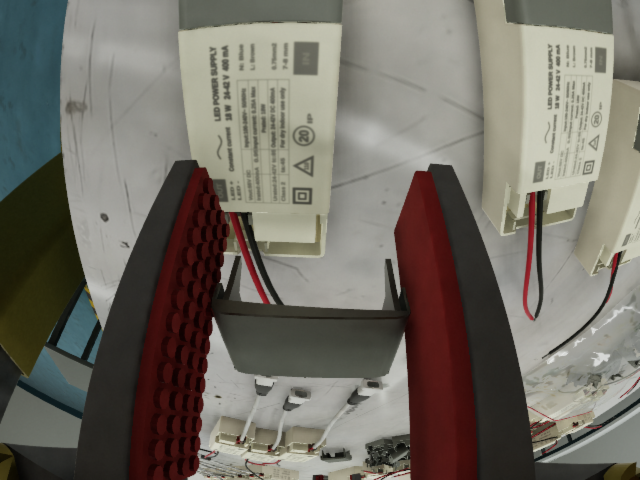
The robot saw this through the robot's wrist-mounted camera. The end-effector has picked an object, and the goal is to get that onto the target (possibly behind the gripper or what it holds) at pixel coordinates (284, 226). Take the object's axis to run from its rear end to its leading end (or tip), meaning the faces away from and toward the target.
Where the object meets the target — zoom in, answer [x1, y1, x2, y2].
[210, 160, 430, 380]
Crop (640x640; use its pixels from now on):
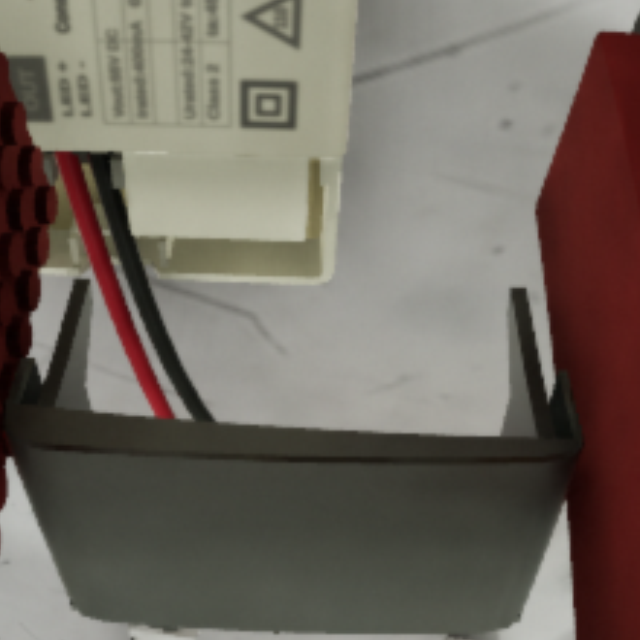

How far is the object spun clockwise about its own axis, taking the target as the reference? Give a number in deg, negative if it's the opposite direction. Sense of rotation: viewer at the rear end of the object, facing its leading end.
-1

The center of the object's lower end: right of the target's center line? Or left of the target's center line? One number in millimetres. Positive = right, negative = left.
9.4

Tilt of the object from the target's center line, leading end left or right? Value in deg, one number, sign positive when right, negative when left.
1

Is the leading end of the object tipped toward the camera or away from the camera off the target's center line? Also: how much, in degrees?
Away, 1°
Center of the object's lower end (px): [299, 380]
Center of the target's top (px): [216, 194]
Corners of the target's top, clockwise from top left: [119, 142], [311, 146], [308, 243], [131, 238]
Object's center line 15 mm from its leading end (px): [292, 526]
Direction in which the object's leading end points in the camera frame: [0.02, -0.61, 0.79]
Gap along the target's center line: 26.3 mm
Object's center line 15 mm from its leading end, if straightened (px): [296, 528]
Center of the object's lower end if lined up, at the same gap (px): [189, 376]
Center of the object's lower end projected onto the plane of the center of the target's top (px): [303, 196]
